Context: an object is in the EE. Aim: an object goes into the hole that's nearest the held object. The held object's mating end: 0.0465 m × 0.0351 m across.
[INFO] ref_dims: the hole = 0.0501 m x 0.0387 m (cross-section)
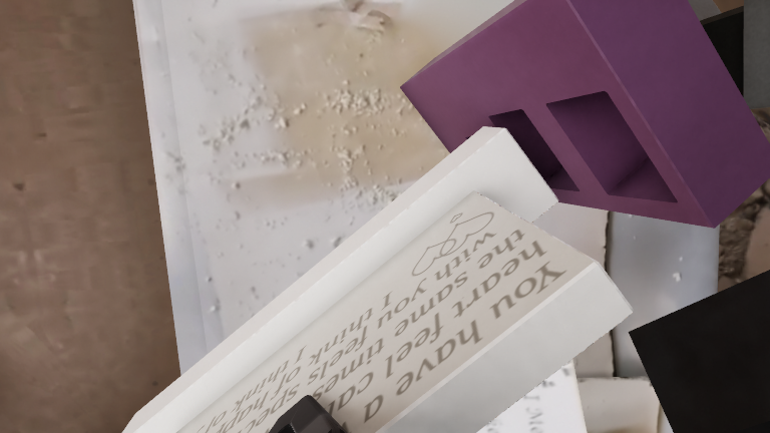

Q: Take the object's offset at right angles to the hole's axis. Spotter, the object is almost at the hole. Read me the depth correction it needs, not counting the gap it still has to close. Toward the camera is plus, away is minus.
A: +3 mm
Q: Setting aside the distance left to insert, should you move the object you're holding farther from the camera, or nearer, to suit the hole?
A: Nearer
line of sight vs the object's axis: 77°
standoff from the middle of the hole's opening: 6 mm
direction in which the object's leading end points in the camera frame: [0.77, -0.63, -0.07]
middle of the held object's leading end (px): (520, 161)
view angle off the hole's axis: 68°
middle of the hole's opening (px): (531, 151)
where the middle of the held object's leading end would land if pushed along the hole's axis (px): (529, 153)
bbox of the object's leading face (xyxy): [484, 125, 560, 201]
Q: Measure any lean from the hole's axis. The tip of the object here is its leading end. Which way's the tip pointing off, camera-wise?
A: Toward the camera.
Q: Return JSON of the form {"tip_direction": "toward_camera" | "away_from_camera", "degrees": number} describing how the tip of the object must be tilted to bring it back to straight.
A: {"tip_direction": "away_from_camera", "degrees": 8}
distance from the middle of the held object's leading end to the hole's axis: 3 mm
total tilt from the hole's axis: 8°
